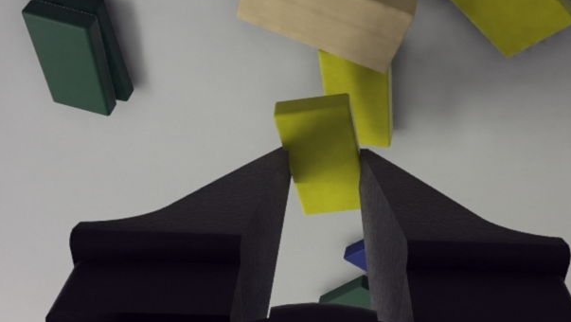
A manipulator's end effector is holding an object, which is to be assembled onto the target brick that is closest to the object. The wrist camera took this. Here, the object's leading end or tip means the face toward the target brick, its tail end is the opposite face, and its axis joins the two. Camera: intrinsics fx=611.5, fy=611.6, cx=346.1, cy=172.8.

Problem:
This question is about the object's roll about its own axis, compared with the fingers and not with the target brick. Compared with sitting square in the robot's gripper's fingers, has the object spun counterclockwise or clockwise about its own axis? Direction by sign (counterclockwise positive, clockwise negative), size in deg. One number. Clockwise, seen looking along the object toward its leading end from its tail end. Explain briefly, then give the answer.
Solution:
Across its leading end, its midline runs from [290, 154] to [359, 146]
Square in the fingers, that would run from [289, 149] to [360, 151]
So it's rolled about 12° counterclockwise
Final answer: 12
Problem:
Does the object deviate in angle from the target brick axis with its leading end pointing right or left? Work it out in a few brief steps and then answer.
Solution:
Leading end at [325, 150]
10 mm back along its center line: [324, 173]
If it were straight, that would be at [317, 176]
The difference has a component of 6.2 px right
At about 3.43 px/mm, that's 6.2 / 3.43 = 1.8 mm
Its tail end leans asin(1.8 / 10) = 10° that way, so its leading end points left
Final answer: left
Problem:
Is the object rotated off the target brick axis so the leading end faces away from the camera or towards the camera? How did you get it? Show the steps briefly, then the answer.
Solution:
Leading end at [325, 150]
10 mm back along its center line: [324, 173]
If it were straight, that would be at [317, 176]
The difference has a component of 3.5 px towards the camera
At about 1.97 px/mm, that's 3.5 / 1.97 = 1.8 mm
Its tail end leans asin(1.8 / 10) = 10° that way, so its leading end points away from the camera
Final answer: away
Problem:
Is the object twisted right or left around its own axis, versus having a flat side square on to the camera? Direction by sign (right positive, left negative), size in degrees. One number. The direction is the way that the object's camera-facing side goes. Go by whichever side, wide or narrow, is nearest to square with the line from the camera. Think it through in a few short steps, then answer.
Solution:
Across its leading end, its midline runs from [290, 154] to [359, 146]
Square to the camera, that would run from [289, 149] to [360, 151]
So it's rolled about 12° left
Final answer: -12
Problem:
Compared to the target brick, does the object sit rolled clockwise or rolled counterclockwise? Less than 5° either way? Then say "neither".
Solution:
counterclockwise
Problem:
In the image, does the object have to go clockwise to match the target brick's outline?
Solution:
Yes.
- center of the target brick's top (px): [355, 103]
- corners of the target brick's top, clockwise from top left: [316, 50], [388, 58], [388, 149], [327, 141]
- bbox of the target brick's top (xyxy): [316, 50, 388, 149]
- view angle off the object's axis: 43°
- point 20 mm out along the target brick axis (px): [342, 150]
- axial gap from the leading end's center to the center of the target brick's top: 21.2 mm
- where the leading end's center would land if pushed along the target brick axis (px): [340, 100]
